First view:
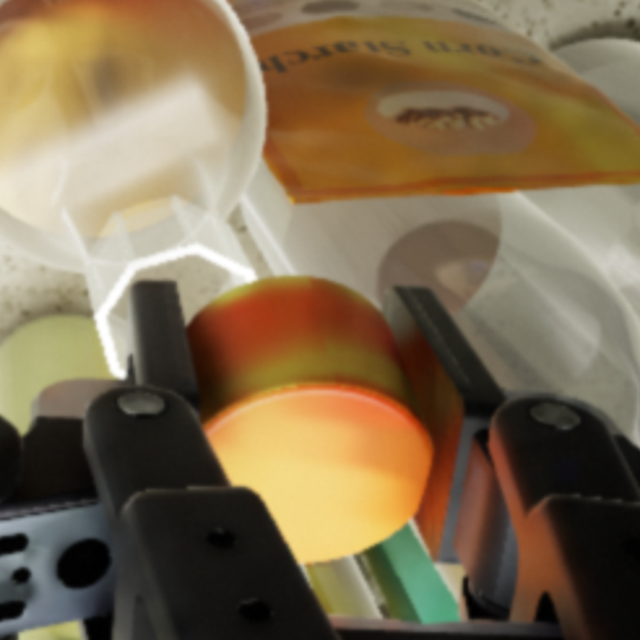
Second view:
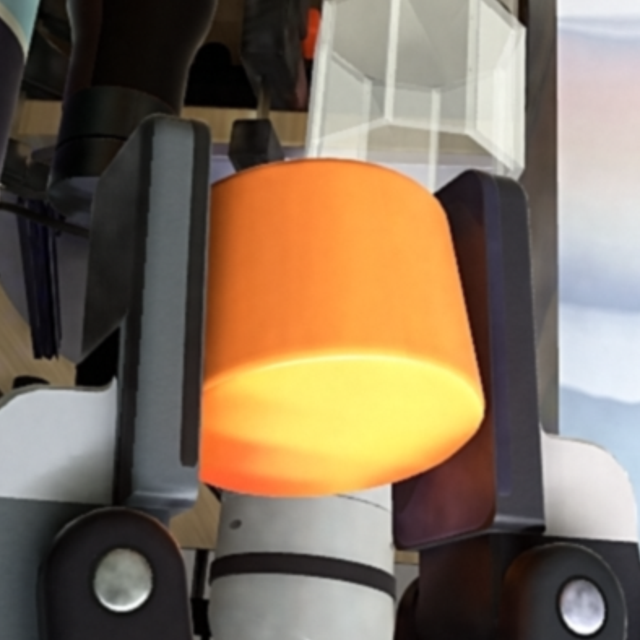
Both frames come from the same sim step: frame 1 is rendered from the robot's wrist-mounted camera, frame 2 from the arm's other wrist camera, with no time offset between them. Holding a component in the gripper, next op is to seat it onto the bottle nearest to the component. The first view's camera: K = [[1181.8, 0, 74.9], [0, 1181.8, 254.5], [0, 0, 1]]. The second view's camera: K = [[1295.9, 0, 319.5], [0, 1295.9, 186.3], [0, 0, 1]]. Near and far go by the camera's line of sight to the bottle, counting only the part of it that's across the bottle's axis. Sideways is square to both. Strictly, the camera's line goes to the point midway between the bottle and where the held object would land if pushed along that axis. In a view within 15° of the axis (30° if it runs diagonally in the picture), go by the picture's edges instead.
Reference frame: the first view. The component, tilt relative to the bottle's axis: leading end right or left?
right
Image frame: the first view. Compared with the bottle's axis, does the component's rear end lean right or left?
left
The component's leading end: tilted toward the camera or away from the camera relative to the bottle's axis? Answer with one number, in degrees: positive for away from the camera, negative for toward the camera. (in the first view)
-8
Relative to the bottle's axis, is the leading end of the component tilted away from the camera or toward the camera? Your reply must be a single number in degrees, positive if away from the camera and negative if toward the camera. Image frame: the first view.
-8
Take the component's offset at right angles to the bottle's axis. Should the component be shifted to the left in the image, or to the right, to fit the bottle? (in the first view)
It should be shifted to the left.
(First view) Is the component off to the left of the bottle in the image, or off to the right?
It's off to the right.
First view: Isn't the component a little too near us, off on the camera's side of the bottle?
No
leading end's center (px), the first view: (282, 361)
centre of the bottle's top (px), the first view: (182, 323)
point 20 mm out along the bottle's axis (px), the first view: (208, 394)
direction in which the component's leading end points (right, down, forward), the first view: [0.02, -0.58, 0.82]
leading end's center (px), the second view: (304, 239)
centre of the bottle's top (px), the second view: (410, 175)
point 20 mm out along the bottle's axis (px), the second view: (401, 340)
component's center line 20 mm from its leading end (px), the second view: (321, 411)
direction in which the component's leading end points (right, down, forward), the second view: [-0.09, -0.81, 0.58]
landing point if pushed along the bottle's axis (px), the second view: (313, 146)
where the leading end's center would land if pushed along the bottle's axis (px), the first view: (263, 323)
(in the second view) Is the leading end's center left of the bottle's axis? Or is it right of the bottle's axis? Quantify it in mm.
left, 11 mm
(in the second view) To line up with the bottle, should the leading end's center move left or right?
right
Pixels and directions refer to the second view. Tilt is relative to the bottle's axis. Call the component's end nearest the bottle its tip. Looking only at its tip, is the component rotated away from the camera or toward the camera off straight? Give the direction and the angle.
Away from the camera, 8°
